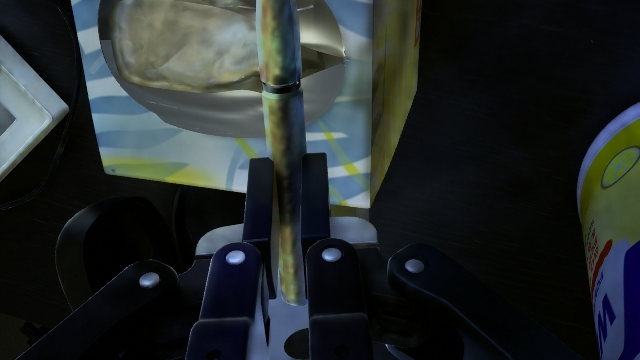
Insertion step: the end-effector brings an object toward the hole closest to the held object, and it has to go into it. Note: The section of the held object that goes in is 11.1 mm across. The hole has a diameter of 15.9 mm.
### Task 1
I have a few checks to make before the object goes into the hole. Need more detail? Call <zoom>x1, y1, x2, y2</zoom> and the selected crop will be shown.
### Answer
<zoom>200, 150, 410, 360</zoom>
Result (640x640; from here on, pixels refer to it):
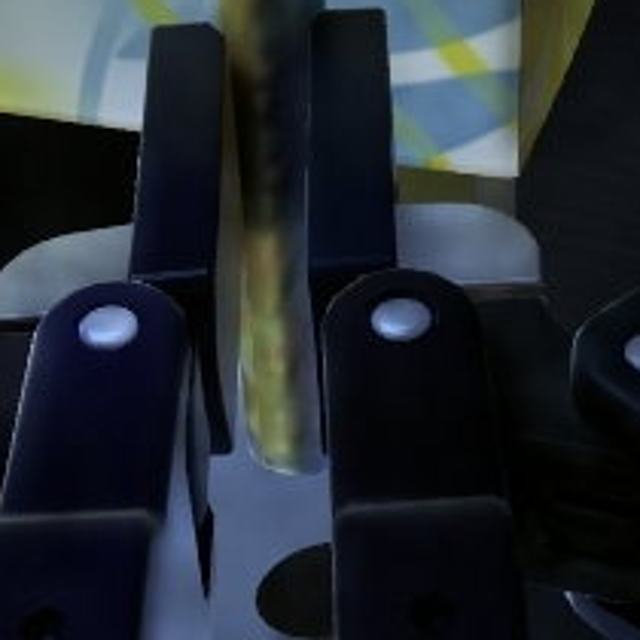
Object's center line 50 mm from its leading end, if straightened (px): (205, 21)
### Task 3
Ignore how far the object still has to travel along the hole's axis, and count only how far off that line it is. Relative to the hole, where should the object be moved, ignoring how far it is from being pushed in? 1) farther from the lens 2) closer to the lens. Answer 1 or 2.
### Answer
2
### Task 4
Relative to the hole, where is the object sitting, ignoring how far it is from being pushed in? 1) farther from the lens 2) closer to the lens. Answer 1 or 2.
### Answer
1
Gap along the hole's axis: 16.9 mm
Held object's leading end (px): (300, 446)
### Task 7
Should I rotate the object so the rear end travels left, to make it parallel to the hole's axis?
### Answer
Yes
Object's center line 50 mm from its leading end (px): (268, 39)
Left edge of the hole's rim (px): (255, 605)
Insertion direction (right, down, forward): [0.17, 0.89, 0.42]
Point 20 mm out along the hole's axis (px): (293, 437)
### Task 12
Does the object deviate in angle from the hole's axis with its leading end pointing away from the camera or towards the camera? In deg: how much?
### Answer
Away, 7.1°
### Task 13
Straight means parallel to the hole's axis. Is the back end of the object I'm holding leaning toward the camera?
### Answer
Yes.
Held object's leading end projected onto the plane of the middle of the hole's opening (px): (328, 571)
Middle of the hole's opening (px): (327, 588)
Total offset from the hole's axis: 2.8 mm
